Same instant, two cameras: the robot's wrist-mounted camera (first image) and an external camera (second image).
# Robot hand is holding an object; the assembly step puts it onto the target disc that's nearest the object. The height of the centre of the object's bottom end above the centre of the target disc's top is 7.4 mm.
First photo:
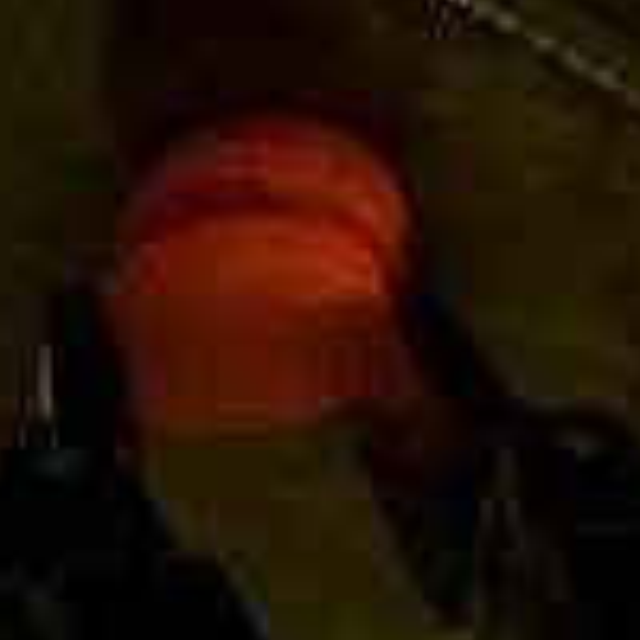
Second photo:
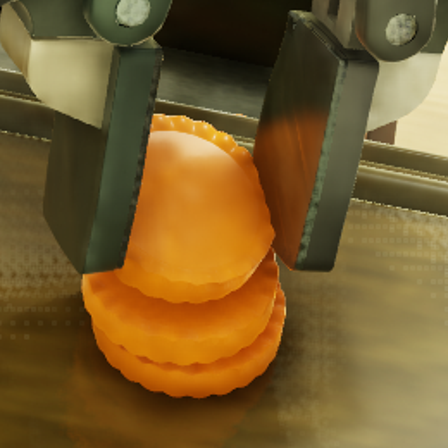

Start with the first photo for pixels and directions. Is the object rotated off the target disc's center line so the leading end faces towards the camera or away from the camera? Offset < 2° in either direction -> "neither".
Towards
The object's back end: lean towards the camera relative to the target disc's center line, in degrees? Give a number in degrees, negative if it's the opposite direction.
-14
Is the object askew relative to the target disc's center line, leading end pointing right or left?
Left
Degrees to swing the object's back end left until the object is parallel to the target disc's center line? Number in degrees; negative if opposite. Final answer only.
9
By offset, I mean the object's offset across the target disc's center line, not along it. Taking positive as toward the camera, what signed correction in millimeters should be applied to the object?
-4 mm
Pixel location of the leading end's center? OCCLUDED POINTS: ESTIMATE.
(239, 303)
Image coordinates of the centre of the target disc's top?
(254, 286)
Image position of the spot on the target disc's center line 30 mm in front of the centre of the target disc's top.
(241, 481)
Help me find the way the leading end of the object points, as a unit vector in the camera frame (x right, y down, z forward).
[-0.04, -0.77, 0.64]
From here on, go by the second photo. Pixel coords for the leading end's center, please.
(170, 218)
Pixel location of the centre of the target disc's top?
(182, 264)
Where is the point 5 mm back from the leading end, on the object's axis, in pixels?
(180, 202)
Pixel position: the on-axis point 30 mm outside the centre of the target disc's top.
(201, 135)
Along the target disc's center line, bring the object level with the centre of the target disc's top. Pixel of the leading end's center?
(166, 249)
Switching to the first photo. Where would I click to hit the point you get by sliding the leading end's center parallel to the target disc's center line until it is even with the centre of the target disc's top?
(242, 259)
